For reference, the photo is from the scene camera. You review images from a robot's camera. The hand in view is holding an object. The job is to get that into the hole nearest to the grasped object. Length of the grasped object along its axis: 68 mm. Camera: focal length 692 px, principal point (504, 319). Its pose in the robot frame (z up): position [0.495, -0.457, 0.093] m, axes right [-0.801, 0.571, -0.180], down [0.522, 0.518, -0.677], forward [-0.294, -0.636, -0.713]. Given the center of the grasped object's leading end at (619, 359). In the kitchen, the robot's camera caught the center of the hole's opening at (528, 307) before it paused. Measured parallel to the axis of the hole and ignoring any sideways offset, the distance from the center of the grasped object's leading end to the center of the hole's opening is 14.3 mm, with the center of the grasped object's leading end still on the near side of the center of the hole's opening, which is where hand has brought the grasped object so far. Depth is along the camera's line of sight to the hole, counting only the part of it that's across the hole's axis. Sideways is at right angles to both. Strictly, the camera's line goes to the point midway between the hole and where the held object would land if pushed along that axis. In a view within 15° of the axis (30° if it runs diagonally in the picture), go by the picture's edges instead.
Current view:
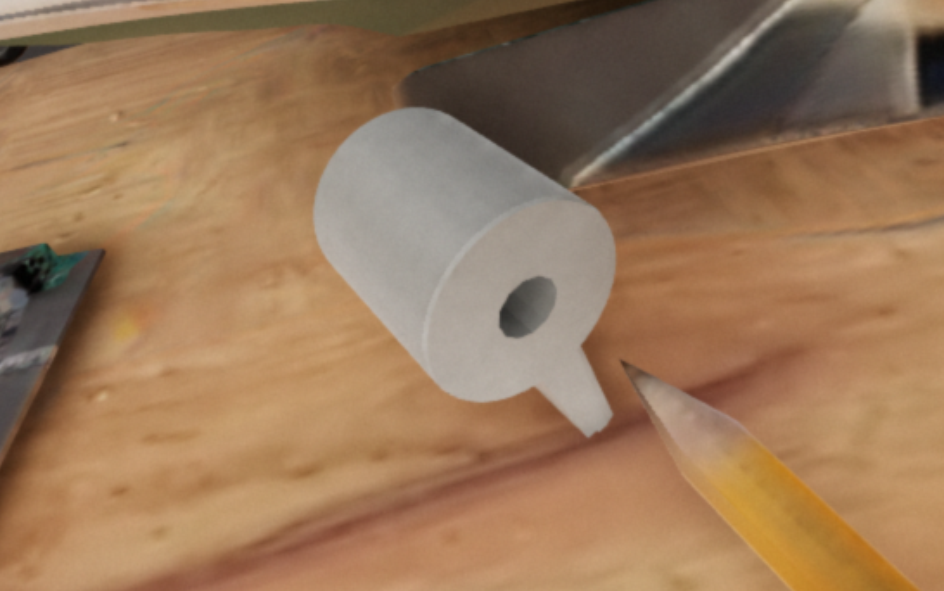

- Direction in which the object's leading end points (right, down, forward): [-0.53, -0.59, 0.61]
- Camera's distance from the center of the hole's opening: 8.3 cm
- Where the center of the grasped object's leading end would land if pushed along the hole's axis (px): (538, 292)
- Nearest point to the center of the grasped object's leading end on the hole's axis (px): (607, 375)
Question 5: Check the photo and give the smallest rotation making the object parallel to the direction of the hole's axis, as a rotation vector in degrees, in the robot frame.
[3, 0, 4]
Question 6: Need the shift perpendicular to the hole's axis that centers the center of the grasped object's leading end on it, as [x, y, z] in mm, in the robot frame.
[1.7, 0.0, -1.3]
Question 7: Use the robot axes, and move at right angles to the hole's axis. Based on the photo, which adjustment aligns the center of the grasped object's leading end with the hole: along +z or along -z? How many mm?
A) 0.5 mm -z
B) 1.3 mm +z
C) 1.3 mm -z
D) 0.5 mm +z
C
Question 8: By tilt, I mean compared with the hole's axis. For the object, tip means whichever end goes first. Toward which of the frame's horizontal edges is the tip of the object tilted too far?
Toward the top edge
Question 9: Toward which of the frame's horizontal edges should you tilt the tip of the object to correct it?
Toward the bottom edge
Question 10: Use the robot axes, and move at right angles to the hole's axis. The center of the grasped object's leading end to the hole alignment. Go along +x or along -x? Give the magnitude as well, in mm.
1.7 mm +x
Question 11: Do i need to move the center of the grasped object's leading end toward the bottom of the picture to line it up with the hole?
Yes
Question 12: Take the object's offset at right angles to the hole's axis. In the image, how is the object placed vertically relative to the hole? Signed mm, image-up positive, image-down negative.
+2.1 mm
